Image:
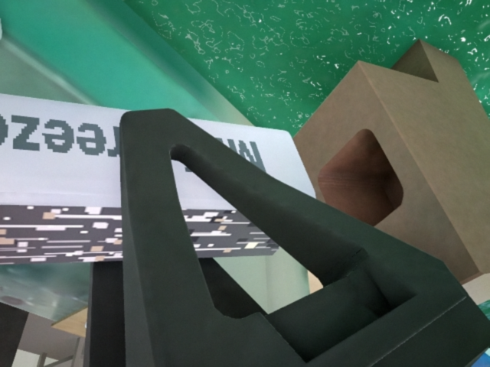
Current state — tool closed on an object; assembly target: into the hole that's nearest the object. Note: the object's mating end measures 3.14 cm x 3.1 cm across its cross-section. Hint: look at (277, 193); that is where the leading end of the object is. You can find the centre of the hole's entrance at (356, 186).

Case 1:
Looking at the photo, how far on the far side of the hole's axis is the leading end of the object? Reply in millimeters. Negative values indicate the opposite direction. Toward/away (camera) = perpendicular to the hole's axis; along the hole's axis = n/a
0
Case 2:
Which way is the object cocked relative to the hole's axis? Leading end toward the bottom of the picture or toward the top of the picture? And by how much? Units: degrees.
0°
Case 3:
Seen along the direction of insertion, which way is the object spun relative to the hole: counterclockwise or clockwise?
It's spun counterclockwise.
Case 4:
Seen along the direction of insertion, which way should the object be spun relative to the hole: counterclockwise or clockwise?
It should be spun clockwise.
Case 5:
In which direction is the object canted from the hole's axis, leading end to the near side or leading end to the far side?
near side
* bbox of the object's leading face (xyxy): [244, 123, 321, 261]
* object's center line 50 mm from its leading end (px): (117, 186)
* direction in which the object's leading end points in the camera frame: [0.87, 0.05, 0.49]
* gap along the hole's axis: 35 mm
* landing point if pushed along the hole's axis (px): (356, 197)
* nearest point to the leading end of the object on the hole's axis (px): (277, 181)
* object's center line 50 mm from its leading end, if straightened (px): (120, 187)
